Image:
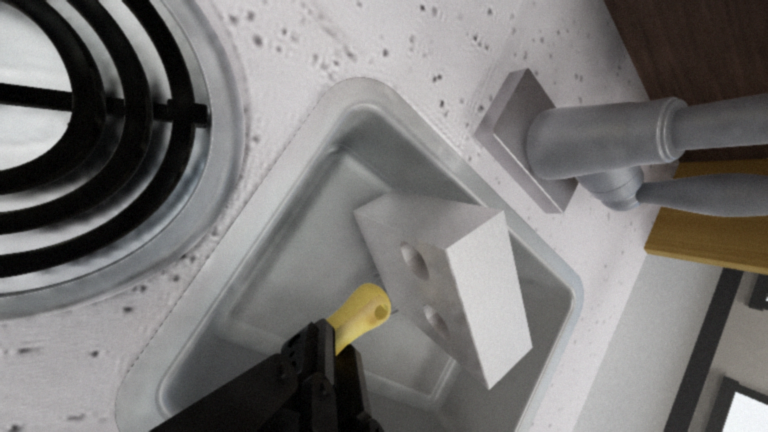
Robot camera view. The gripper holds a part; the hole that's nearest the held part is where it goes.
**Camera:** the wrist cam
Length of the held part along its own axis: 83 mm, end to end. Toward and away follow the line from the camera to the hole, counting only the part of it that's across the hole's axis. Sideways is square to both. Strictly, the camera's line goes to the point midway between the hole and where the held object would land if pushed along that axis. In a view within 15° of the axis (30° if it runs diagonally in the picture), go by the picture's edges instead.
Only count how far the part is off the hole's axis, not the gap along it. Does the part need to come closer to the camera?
Yes.

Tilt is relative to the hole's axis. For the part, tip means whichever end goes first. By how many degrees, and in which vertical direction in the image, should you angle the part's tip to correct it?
5° down

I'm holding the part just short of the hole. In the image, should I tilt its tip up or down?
Down

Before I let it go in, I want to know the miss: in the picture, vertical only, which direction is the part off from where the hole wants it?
Down

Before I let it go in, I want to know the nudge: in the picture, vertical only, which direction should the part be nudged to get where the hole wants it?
Up

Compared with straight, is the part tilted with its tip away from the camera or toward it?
It's tilted with its tip toward the camera.

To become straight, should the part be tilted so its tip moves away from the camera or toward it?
It should be tilted so its tip moves away from the camera.
